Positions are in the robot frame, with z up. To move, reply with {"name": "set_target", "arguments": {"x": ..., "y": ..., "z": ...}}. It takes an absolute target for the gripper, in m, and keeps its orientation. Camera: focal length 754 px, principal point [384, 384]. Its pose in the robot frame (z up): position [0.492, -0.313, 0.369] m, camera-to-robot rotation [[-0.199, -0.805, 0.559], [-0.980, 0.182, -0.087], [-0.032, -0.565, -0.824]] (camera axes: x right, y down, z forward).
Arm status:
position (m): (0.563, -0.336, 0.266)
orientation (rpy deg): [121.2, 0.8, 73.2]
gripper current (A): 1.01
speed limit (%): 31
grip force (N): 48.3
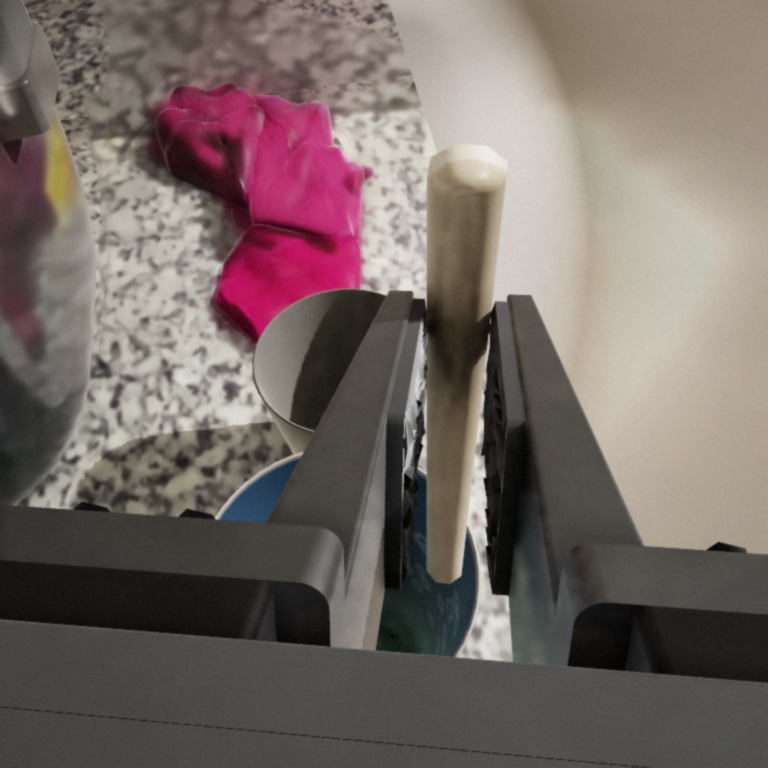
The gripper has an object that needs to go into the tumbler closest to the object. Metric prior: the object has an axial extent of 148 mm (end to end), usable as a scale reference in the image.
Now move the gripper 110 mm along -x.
{"name": "set_target", "arguments": {"x": 0.453, "y": -0.336, "z": 0.266}}
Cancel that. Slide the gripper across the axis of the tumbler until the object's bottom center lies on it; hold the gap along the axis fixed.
{"name": "set_target", "arguments": {"x": 0.573, "y": -0.304, "z": 0.266}}
